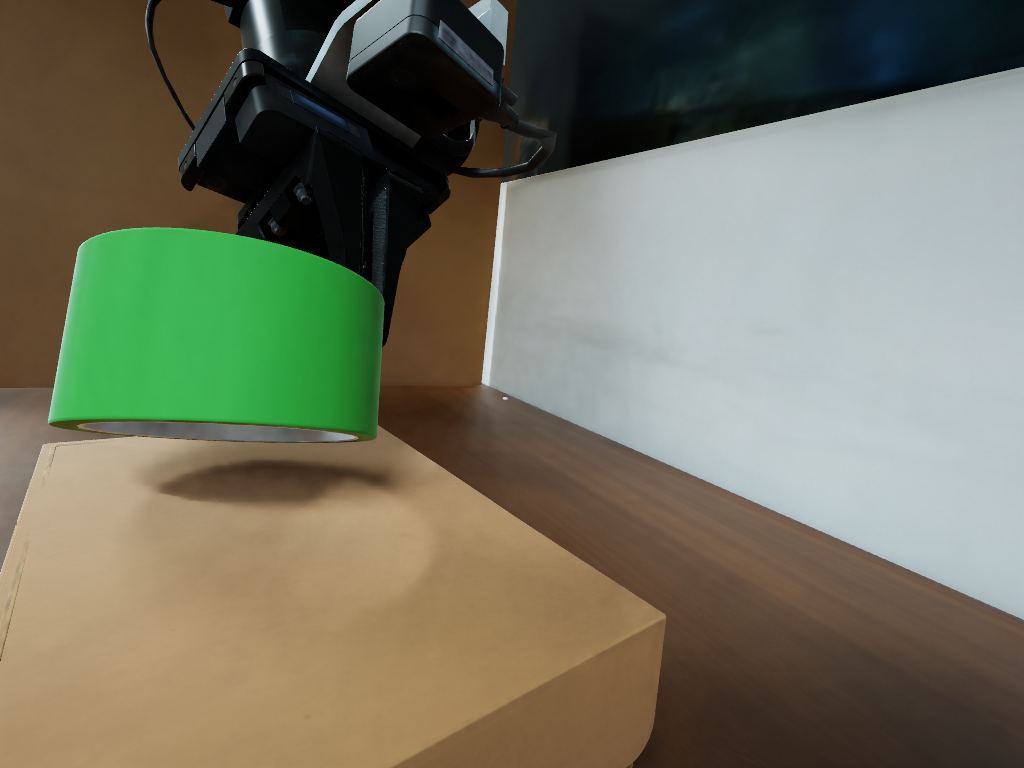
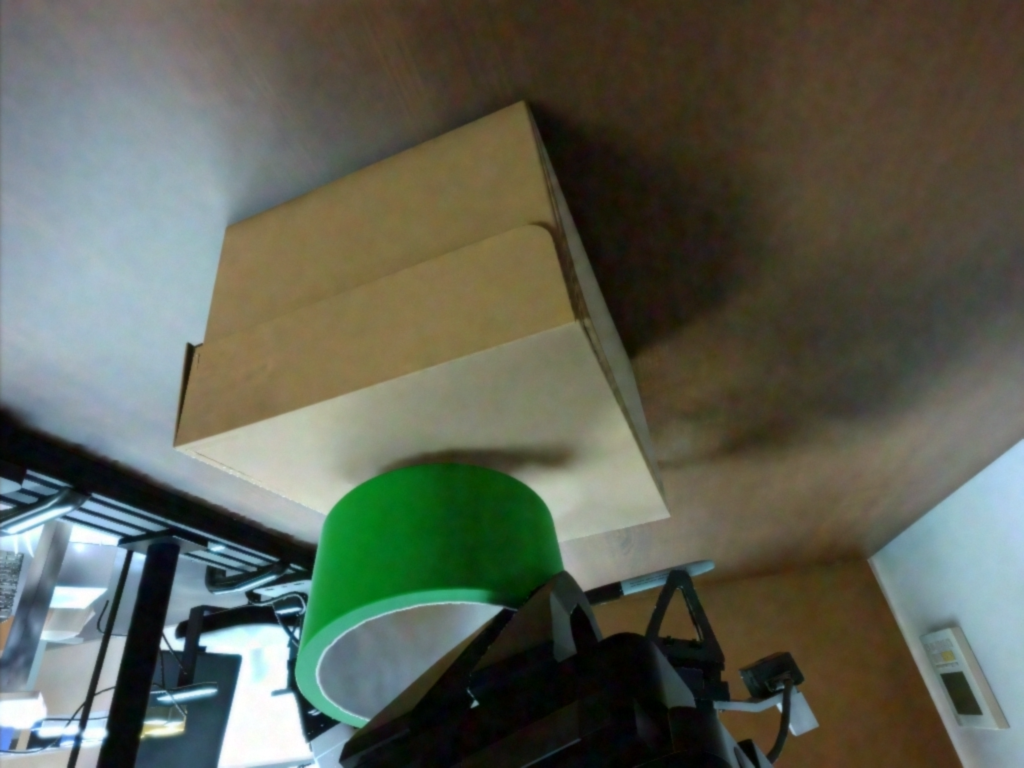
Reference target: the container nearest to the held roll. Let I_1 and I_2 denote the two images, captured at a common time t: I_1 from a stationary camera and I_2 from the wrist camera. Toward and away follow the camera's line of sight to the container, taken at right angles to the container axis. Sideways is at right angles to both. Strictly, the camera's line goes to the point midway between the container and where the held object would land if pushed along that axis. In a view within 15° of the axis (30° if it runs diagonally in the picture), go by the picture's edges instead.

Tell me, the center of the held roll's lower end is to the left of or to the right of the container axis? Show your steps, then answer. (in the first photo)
Leading end at (232,434), container at (293,511)
Gap along the axis ≈ 22.7 mm
Pushed straight on, it lands at (231,499)
Its miss has a component of 62.0 px left
Scale that way ≈ 3.4 px/mm
Offset = 62.0 / 3.4 = 18.2 mm
So: Left
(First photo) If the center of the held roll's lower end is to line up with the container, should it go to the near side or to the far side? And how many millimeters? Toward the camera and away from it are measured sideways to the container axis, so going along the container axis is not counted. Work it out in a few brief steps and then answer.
The first photo: leading end at (232,434), container at (293,511)
The second photo: leading end at (439,545), container at (486,494)
Let g be the gap along the axis, d the offset away from the first photo's camera, and s the offset to the right in the first photo
s ≈ -18.2 mm
In the first photo it looks 25.6 mm out along the axis: 0.9 g + 0.43 d + 0.02 s = 25.6
In the second photo it looks 17.7 mm out along the axis: 0.94 g - 0.35 d - 0.05 s = 17.7
Solving: g = 22.7 mm, d = 12.9 mm
So: Near side, 12.9 mm
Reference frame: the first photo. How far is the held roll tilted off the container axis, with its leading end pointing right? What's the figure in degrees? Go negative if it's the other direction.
-4
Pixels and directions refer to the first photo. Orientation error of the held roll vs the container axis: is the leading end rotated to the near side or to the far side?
Near side
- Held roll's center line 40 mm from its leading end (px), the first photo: (245,316)
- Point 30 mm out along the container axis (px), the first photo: (296,423)
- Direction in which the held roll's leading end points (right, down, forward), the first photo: [-0.01, 0.98, -0.18]
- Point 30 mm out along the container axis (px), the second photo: (493,565)
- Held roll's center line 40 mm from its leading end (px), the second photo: (442,645)
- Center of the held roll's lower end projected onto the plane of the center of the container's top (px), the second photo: (437,490)
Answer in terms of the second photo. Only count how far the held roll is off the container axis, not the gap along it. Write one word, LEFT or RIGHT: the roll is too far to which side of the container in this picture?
LEFT
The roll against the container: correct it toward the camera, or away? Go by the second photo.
away
